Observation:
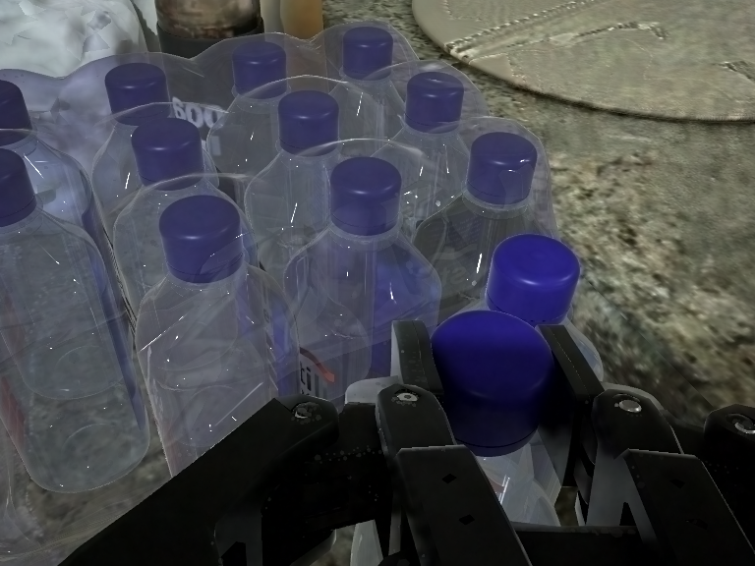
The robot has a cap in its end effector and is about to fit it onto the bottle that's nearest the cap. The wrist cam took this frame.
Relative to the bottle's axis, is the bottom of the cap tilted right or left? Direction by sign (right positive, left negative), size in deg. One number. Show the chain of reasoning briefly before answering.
Bottom at (478, 405)
20 mm back along its center line: (492, 350)
If it were straight, that would be at (491, 348)
The difference has a component of 1.9 px right
At about 4.57 px/mm, that's 1.9 / 4.57 = 0.4 mm
Its upper end leans asin(0.4 / 20) = 1° that way, so its bottom points left
Final answer: -1
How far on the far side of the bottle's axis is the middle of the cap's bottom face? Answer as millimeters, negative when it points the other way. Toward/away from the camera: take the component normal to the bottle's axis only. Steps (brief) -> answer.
Bottom at (478, 405), bottle at (487, 456)
Gap along the axis ≈ 11.4 mm
Pushed straight on, it lands at (472, 434)
Its miss has a component of 17.0 px to the far side
Scale that way ≈ 3.25 px/mm
Offset = 17.0 / 3.25 = 5.2 mm
Final answer: 5.2
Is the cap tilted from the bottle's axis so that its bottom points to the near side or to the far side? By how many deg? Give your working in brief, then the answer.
Bottom at (478, 405)
20 mm back along its center line: (492, 350)
If it were straight, that would be at (491, 348)
The difference has a component of 1.4 px to the near side
At about 3.18 px/mm, that's 1.4 / 3.18 = 0.4 mm
Its upper end leans asin(0.4 / 20) = 1° that way, so its bottom points to the far side
Final answer: Far side, 1°
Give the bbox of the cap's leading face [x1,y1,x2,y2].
[418, 360, 539, 457]
